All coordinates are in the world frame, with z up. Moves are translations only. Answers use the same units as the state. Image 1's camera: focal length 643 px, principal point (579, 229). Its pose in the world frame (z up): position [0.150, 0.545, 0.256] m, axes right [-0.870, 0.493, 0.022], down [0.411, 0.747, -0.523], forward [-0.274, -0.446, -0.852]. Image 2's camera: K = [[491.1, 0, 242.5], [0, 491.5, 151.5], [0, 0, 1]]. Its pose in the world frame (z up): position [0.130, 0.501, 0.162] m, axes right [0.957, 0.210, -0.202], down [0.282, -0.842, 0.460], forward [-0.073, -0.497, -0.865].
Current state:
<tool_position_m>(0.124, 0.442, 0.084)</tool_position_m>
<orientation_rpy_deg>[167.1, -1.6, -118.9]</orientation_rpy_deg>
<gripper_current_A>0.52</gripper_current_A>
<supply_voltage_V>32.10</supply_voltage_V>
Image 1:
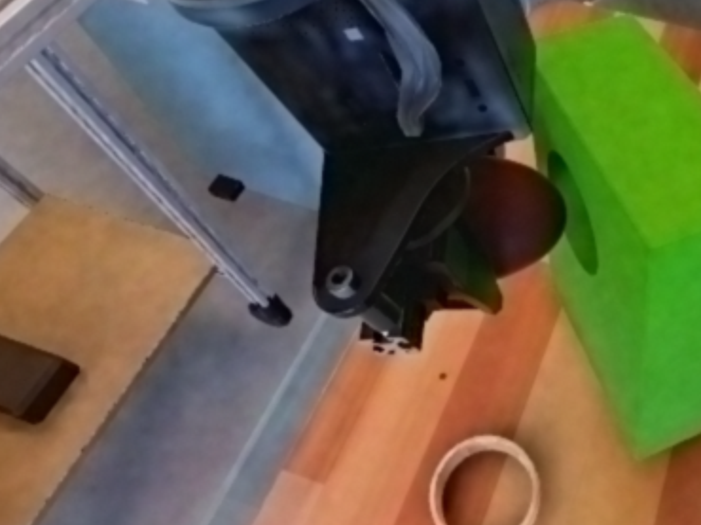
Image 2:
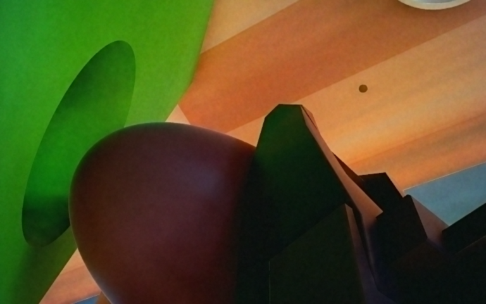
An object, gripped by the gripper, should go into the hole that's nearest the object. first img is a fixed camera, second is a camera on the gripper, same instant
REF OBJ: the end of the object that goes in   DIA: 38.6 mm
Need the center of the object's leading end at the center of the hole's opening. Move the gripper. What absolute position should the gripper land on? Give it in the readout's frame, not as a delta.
(0.121, 0.439, 0.076)
